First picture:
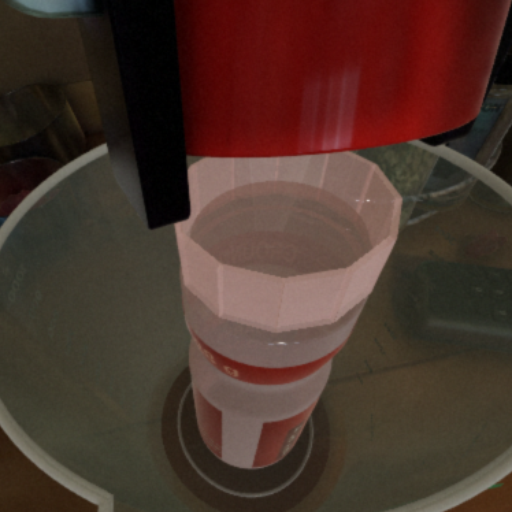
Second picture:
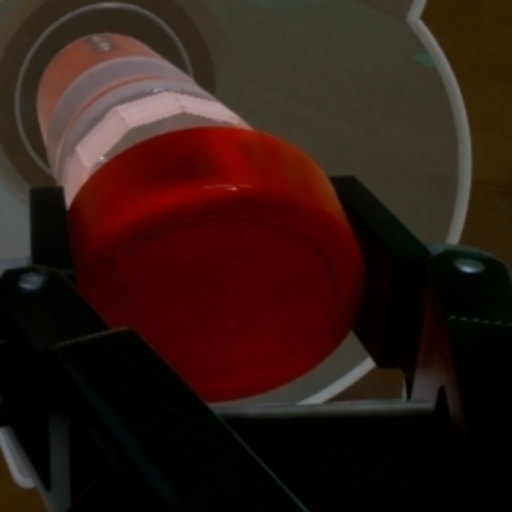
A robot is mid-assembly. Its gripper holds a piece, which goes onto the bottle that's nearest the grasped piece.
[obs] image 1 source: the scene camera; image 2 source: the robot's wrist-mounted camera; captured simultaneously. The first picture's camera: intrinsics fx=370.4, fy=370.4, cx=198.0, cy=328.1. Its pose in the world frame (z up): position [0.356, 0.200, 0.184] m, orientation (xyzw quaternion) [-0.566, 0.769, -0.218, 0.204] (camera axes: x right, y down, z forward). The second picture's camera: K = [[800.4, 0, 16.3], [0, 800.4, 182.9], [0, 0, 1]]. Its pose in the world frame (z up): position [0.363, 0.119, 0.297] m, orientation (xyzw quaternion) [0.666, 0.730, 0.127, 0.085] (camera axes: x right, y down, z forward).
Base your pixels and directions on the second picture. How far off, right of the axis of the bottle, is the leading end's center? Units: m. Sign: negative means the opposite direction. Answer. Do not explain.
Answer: 0.000
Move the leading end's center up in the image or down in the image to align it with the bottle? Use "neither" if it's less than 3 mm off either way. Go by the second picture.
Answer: neither
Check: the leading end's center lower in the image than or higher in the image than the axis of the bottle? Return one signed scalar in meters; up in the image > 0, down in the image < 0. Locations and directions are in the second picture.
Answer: 0.000
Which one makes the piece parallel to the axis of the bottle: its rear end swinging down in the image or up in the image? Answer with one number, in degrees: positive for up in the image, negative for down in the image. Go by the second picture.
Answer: +18
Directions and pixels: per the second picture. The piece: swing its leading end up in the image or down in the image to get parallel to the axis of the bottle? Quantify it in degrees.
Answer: 18° down
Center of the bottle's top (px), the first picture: (282, 196)
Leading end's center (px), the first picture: (295, 120)
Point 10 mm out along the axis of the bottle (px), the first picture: (288, 151)
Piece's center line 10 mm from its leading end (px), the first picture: (297, 50)
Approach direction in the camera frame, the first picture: [0.07, 0.57, 0.82]
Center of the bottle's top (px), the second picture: (180, 214)
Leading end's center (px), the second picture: (197, 240)
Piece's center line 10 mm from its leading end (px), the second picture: (205, 274)
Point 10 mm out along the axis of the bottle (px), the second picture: (192, 230)
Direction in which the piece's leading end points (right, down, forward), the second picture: [0.03, -0.58, 0.81]
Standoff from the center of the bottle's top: 0.016 m
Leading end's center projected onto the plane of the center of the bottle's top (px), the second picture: (178, 214)
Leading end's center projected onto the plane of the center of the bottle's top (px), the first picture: (284, 196)
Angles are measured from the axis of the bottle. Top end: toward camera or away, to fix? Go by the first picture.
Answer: toward
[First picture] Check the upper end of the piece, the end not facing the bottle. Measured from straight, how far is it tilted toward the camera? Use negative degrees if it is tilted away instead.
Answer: -18°
